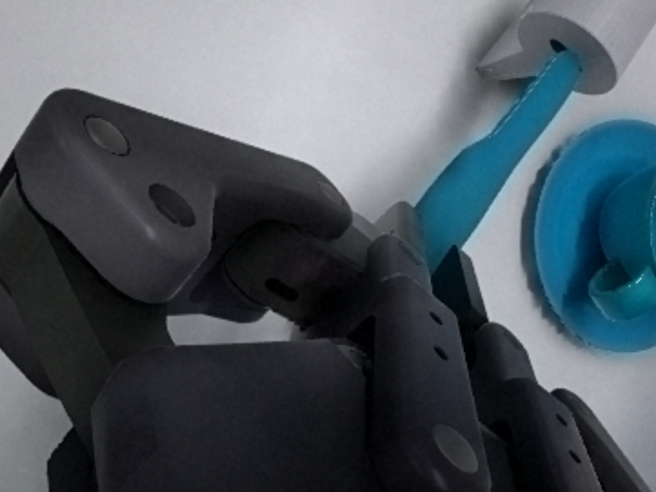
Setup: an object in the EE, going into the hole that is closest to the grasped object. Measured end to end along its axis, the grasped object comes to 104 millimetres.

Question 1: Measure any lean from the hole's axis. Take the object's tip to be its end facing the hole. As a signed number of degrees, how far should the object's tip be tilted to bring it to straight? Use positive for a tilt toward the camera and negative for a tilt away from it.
+11°
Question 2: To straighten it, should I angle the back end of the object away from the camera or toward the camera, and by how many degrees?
Away from the camera, 11 degrees
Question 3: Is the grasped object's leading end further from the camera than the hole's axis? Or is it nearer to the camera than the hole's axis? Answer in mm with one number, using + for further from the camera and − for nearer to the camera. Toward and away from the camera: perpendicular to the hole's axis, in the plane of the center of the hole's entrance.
-6
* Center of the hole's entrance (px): [565, 55]
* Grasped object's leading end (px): [575, 56]
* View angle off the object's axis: 46 deg
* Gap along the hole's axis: 2 mm
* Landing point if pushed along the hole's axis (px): [578, 51]
